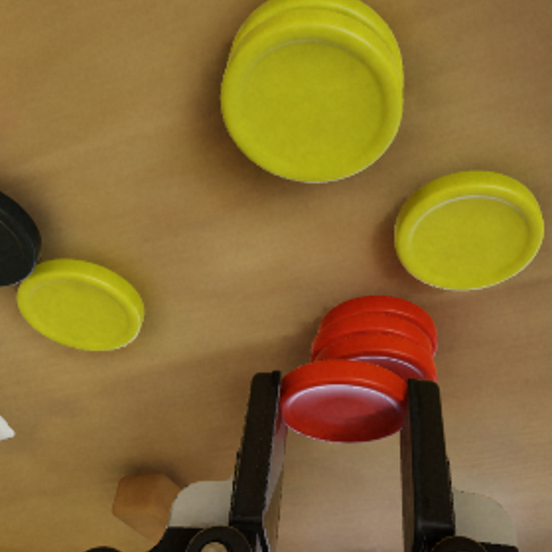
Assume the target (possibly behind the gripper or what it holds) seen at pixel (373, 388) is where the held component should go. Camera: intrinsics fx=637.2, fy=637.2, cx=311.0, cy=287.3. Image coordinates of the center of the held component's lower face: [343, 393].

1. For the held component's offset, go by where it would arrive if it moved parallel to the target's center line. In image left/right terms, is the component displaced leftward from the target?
Yes
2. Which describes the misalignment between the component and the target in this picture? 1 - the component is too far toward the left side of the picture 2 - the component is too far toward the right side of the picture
1
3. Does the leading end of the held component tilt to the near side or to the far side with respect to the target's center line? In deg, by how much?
near side, 4 degrees
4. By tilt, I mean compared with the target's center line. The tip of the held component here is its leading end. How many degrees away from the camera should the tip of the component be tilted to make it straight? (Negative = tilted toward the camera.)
4°
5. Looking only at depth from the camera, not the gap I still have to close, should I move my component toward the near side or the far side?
Toward the far side.
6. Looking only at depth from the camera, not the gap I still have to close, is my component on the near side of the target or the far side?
It's on the near side.
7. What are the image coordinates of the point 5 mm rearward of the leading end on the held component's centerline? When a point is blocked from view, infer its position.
[342, 412]
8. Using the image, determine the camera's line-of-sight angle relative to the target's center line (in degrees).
56 degrees
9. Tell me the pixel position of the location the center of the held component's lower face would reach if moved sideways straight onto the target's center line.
[374, 411]
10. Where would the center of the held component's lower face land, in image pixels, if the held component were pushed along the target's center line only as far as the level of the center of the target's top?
[344, 370]
